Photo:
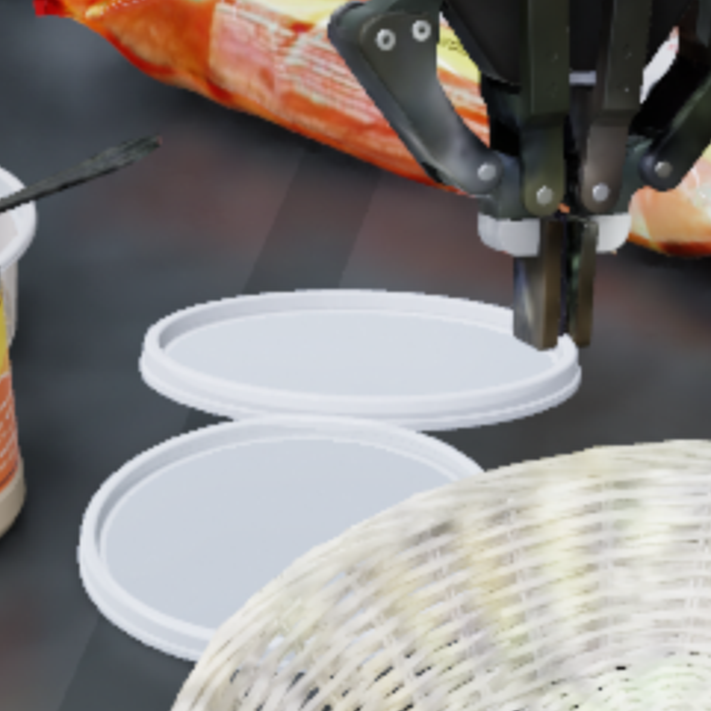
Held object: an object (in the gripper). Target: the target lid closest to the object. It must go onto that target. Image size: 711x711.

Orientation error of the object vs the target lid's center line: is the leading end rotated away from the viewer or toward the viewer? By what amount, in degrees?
14 deg toward
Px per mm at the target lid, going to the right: 3.6
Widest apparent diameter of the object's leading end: 439 px
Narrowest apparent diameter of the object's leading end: 115 px
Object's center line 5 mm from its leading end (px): (361, 351)

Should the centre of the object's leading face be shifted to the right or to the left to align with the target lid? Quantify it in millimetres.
19.1 mm left

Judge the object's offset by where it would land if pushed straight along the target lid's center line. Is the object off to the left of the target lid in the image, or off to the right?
It's off to the right.

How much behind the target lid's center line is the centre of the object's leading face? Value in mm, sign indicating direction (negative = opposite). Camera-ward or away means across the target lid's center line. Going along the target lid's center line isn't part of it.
17.4
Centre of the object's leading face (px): (361, 369)
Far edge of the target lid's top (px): (294, 412)
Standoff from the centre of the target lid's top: 37.4 mm

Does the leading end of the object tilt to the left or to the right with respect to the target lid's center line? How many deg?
3 deg left

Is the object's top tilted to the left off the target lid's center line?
No
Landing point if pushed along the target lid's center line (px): (364, 485)
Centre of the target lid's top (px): (296, 521)
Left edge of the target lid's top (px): (80, 527)

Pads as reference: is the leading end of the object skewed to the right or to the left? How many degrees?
0 deg
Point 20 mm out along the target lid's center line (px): (293, 459)
